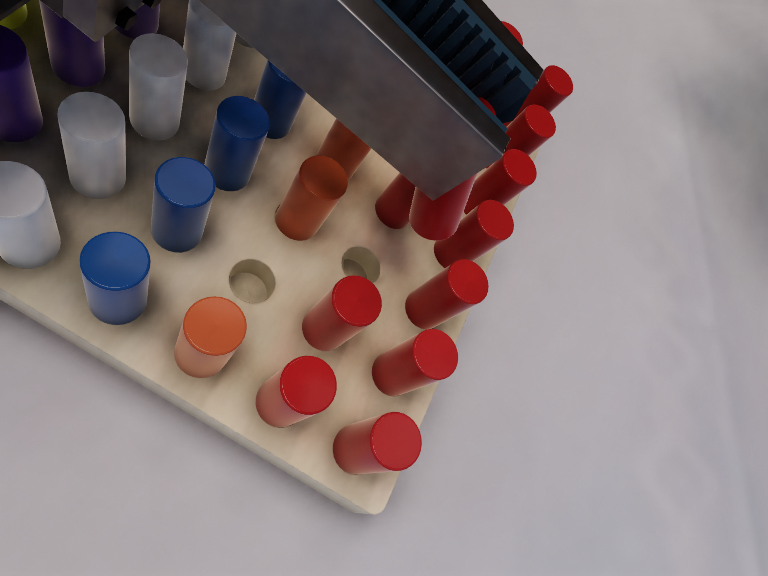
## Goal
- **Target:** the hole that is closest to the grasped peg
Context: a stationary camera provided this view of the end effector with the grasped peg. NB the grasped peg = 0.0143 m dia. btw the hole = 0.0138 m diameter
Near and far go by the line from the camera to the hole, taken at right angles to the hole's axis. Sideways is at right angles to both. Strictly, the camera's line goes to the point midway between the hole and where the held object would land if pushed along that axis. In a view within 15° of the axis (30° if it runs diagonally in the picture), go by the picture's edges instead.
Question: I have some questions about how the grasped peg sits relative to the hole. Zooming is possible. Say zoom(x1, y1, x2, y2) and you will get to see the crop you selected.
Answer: zoom(330, 150, 510, 330)
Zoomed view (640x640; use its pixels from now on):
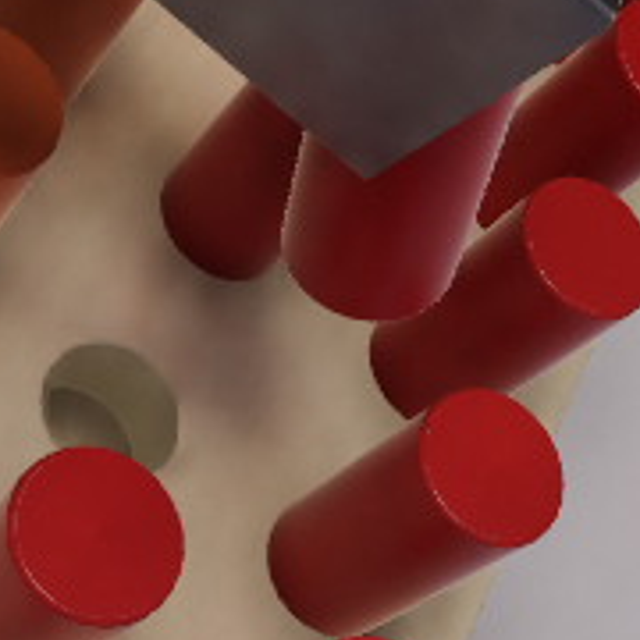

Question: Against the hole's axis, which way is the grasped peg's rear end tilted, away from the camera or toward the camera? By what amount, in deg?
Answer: toward, 6°

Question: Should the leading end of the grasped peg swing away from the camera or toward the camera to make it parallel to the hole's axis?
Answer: toward

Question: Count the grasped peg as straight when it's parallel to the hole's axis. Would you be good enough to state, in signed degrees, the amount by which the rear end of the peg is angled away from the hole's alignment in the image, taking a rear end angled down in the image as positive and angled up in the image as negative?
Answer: -20°

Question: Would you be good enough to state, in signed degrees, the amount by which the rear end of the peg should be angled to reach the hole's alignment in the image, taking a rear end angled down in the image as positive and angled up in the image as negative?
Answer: +20°

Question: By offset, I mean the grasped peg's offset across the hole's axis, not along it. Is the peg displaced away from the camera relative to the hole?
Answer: Yes

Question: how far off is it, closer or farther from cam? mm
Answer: farther, 7.0 mm

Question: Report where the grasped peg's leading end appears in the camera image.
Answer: (367, 252)

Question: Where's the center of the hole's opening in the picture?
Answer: (112, 410)

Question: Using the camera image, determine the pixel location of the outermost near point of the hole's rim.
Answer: (64, 454)

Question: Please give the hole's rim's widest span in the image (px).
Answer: 148 px

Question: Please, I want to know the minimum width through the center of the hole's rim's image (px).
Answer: 125 px

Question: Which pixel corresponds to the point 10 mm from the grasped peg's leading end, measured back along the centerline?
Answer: (390, 173)

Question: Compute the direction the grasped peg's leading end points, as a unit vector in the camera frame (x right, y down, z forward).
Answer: [-0.10, 0.50, 0.86]

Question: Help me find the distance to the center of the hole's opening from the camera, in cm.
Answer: 18.0 cm

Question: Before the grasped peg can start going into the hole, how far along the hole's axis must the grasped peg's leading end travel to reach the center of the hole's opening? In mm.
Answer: 34.4 mm

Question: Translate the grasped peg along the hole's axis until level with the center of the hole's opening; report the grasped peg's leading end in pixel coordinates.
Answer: (194, 406)
